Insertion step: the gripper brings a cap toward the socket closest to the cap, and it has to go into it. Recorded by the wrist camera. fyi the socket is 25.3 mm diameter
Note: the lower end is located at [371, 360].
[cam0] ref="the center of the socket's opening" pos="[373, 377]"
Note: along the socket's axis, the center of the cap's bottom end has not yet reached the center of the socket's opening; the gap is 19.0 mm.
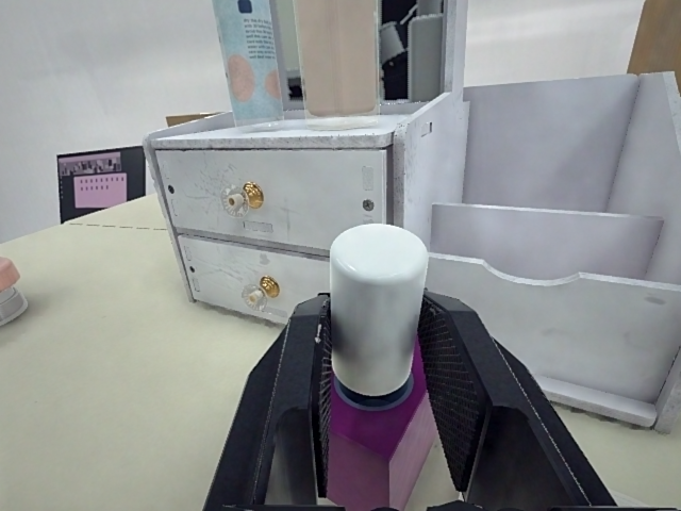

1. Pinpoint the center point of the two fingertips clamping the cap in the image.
[370, 296]
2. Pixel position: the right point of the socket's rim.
[408, 377]
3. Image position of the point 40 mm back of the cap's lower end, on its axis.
[378, 254]
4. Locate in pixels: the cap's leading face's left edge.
[331, 359]
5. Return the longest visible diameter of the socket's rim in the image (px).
71 px
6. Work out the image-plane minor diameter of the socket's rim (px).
53 px
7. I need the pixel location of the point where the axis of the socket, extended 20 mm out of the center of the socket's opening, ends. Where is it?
[371, 333]
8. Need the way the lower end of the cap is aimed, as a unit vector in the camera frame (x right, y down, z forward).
[0.01, 0.81, 0.59]
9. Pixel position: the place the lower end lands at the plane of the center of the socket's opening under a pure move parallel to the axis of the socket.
[373, 405]
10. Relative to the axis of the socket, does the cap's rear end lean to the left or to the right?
Right
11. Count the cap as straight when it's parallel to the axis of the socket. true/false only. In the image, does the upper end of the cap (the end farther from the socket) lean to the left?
false
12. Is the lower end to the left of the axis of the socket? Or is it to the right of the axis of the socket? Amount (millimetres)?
Left, 0.4 mm
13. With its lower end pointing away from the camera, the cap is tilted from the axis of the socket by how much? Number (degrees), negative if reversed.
11
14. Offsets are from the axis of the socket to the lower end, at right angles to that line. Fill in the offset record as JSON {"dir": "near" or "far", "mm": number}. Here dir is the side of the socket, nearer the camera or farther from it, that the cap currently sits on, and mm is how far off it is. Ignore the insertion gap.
{"dir": "near", "mm": 12.0}
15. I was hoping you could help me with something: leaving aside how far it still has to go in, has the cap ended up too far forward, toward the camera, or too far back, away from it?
forward
